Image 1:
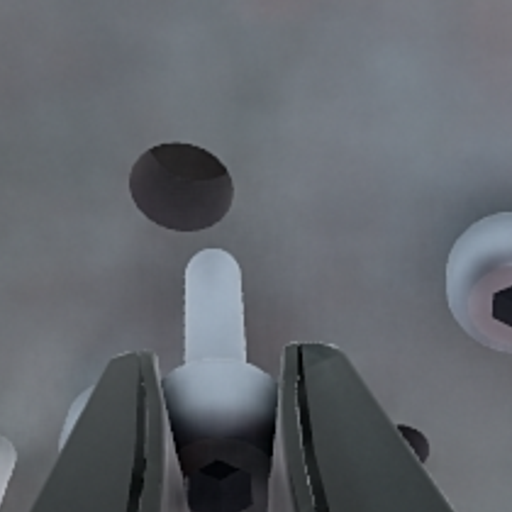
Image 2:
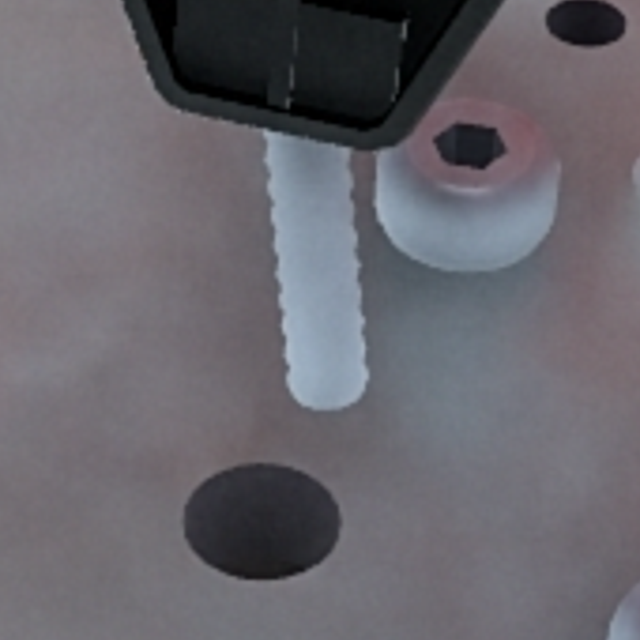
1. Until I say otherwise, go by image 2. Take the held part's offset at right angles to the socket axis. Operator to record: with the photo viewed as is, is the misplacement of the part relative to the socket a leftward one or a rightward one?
Rightward
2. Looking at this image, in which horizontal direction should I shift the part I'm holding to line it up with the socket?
To the left.
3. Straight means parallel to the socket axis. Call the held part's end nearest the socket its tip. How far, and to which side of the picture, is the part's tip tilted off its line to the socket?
6° to the right
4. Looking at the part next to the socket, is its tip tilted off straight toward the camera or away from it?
Its tip is tilted off toward the camera.
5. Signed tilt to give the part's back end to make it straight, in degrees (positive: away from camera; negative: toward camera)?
-11°
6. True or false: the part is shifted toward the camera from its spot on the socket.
False
